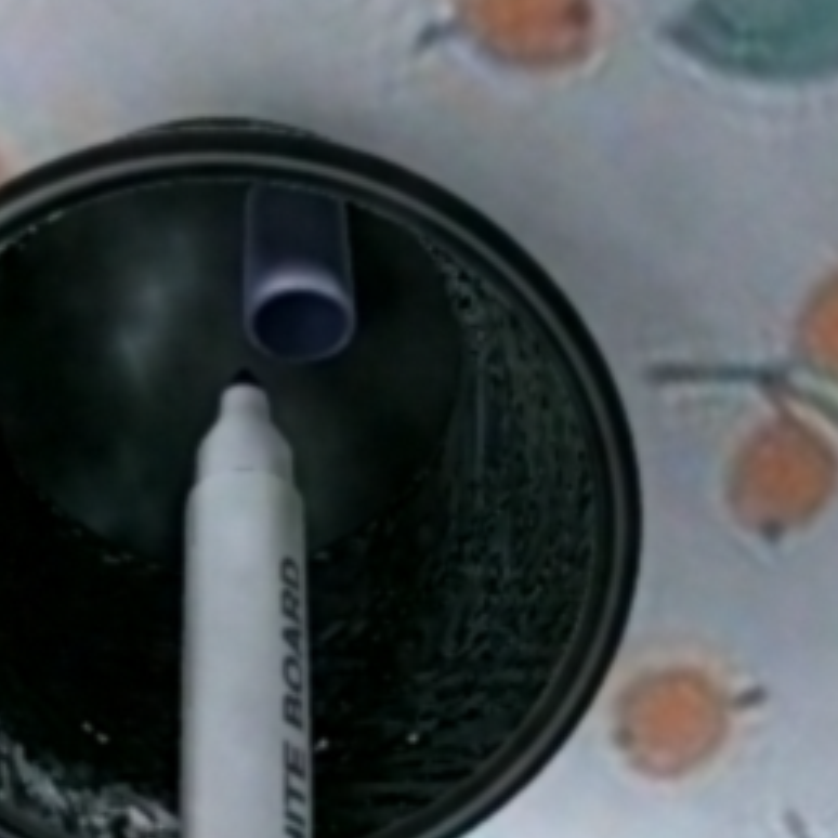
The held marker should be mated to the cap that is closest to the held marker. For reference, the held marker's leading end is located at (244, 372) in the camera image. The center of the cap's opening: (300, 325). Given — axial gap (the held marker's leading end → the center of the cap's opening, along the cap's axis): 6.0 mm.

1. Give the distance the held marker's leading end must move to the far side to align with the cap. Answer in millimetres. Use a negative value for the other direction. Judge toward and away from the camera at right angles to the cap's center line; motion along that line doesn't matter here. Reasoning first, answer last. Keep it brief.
Leading end at (244, 372), cap at (300, 325)
Gap along the axis ≈ 6.0 mm
Pushed straight in, it lands at (244, 344)
Its miss has a component of 18.2 px to the far side
Scale that way ≈ 4.77 px/mm
Offset = 18.2 / 4.77 = 3.8 mm
So: -3.8
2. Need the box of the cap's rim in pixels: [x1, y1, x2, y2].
[253, 291, 346, 356]
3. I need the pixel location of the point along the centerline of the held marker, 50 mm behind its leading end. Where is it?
(245, 650)
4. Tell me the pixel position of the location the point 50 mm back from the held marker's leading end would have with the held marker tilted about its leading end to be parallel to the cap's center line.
(244, 654)
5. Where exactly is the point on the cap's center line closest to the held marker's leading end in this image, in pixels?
(301, 353)
